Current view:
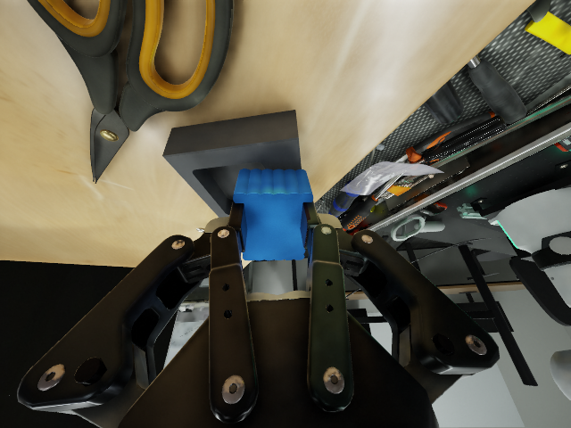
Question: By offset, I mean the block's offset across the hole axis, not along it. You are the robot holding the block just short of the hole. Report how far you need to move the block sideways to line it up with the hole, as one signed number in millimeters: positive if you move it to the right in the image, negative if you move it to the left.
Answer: -24.9 mm
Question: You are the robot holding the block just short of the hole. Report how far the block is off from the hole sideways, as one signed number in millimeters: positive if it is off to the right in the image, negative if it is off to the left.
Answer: +24.9 mm
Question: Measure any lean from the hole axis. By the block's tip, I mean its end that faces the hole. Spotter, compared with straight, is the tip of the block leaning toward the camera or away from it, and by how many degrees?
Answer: Away from the camera, 20°
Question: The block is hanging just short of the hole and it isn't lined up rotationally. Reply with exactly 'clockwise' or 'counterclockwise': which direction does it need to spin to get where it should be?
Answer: counterclockwise
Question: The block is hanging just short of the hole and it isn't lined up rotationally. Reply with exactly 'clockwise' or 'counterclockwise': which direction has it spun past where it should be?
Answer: clockwise
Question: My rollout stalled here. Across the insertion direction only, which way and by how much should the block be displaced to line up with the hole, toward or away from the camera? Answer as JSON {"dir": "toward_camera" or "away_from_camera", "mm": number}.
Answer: {"dir": "away_from_camera", "mm": 6.1}
